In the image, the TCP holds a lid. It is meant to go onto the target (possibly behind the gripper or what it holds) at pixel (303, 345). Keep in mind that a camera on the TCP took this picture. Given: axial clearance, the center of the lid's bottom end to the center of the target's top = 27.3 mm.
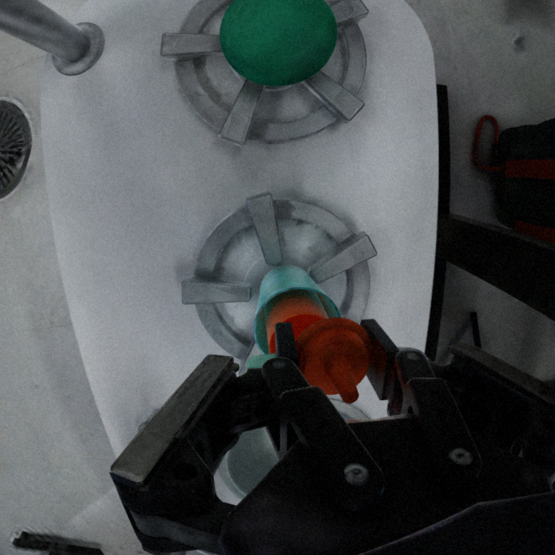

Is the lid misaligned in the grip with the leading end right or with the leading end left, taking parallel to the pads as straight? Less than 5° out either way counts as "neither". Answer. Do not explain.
neither
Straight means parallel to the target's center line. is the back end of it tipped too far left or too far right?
right
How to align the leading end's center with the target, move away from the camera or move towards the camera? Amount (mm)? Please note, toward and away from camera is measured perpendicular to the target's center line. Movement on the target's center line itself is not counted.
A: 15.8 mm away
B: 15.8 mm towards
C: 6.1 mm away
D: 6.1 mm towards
C
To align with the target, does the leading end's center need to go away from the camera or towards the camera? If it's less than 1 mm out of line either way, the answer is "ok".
away
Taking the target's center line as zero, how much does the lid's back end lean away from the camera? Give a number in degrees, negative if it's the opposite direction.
5
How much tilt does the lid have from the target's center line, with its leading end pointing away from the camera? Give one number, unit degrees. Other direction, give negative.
-5
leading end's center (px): [331, 354]
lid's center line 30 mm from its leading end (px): [351, 397]
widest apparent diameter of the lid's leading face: 82 px
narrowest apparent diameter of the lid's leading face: 67 px
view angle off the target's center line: 28°
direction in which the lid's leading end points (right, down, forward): [-0.11, -0.44, 0.89]
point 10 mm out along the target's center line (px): [306, 354]
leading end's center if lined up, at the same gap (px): [311, 373]
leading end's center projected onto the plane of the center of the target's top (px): [320, 328]
